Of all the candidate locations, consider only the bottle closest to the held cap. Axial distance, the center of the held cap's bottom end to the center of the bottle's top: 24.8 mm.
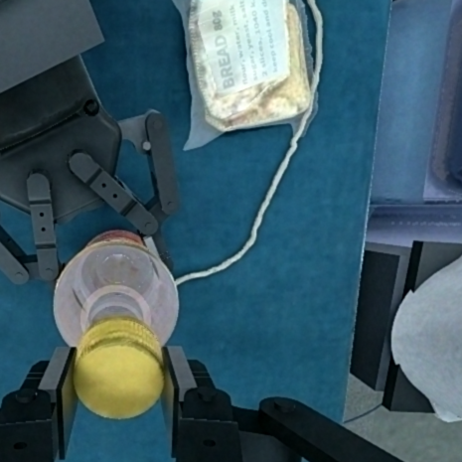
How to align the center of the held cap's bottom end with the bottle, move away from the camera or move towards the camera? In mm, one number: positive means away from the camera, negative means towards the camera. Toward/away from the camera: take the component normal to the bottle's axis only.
-1.8
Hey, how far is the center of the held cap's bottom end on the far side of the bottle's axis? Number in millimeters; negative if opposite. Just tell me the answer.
1.8
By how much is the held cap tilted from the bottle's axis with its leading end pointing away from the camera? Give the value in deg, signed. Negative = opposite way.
-8.4
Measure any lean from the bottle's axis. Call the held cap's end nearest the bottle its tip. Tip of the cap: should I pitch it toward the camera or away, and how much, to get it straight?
Away, 8.4°
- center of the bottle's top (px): (115, 331)
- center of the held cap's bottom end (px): (119, 354)
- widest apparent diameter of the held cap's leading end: 84 px
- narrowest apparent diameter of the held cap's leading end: 75 px
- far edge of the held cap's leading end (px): (116, 390)
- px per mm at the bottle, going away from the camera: 2.3
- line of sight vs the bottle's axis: 15.1°
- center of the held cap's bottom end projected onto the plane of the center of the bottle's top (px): (120, 335)
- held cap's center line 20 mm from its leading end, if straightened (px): (118, 373)
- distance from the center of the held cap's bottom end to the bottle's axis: 2.7 mm
